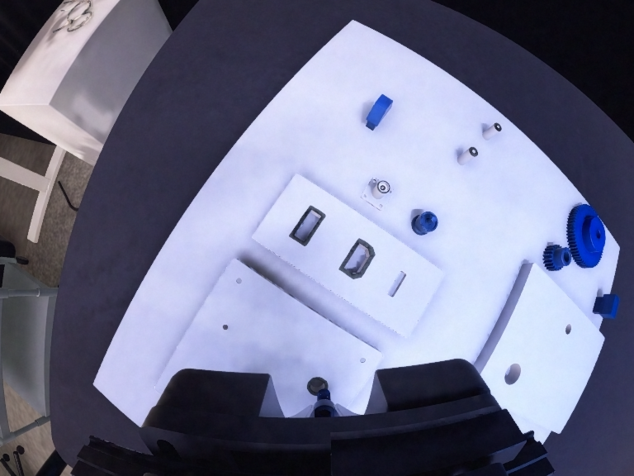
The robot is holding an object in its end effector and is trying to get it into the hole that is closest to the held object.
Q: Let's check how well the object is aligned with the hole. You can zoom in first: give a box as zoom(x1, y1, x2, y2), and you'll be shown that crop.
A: zoom(280, 350, 380, 450)
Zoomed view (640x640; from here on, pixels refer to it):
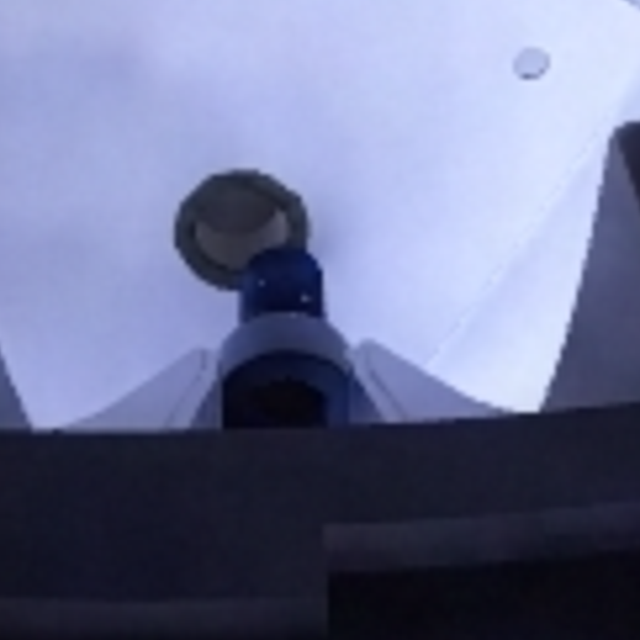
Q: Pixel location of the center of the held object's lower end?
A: (281, 279)
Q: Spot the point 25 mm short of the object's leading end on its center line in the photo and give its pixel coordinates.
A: (285, 397)
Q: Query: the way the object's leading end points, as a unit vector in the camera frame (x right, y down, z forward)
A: [0.01, 0.11, 0.99]
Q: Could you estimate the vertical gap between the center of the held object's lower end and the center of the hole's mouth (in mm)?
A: 0.7 mm
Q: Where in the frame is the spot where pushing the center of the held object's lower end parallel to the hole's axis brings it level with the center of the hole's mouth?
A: (280, 276)
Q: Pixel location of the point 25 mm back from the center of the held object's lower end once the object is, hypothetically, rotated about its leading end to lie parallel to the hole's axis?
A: (303, 392)
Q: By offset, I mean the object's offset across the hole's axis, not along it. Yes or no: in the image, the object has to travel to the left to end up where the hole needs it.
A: Yes
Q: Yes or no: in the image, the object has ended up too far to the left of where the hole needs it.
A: No
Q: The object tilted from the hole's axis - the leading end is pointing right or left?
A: Right
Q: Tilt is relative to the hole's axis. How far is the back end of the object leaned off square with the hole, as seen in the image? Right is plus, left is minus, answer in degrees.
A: -4°
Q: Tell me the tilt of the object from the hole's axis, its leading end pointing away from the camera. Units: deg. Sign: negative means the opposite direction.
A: -1
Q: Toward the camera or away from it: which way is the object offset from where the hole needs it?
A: Away
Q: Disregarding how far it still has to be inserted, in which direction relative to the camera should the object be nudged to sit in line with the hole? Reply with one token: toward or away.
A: toward
